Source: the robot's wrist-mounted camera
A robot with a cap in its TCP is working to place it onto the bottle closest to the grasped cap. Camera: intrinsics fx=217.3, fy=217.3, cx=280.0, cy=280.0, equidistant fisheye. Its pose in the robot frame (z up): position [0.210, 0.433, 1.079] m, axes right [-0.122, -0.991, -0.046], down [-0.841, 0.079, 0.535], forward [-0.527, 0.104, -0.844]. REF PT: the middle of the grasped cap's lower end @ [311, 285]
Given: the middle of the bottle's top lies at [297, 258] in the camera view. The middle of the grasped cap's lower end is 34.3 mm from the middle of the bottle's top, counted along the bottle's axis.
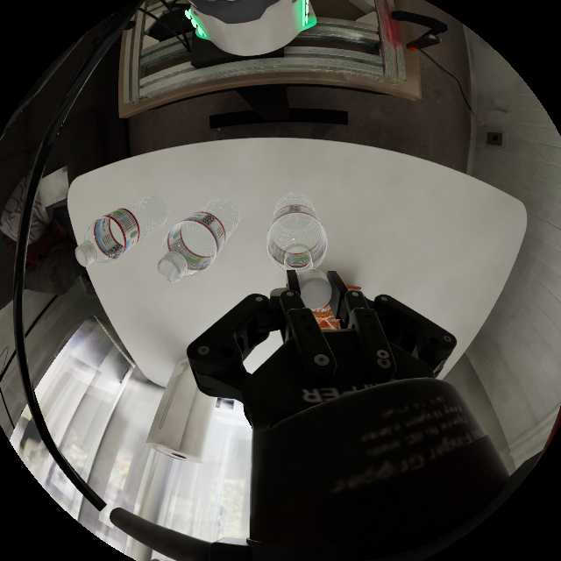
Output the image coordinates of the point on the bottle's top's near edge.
[296, 243]
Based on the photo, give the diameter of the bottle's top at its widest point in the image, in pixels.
33
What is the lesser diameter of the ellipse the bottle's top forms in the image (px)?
29
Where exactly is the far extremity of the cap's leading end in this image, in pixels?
[312, 300]
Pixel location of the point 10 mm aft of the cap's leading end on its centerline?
[313, 291]
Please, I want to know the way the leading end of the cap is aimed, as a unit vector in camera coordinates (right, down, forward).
[-0.02, -0.44, 0.90]
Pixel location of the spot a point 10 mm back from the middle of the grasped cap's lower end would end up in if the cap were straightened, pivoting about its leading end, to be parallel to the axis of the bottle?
[312, 293]
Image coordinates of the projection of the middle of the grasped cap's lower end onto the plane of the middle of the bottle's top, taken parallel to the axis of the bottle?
[308, 264]
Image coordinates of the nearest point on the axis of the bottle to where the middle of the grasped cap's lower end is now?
[299, 278]
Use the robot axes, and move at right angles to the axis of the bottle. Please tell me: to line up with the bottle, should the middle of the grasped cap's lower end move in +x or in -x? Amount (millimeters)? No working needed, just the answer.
7.1 mm +x
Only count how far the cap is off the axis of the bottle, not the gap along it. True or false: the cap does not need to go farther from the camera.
True
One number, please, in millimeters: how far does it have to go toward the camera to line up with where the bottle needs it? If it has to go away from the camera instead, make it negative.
+7.2 mm
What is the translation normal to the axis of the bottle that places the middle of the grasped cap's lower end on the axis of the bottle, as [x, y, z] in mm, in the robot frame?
[7.1, 9.1, 0.0]
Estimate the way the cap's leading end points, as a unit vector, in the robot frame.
[-0.10, 0.08, -0.99]
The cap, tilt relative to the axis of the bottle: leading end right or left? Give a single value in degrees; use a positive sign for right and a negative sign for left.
-4.7
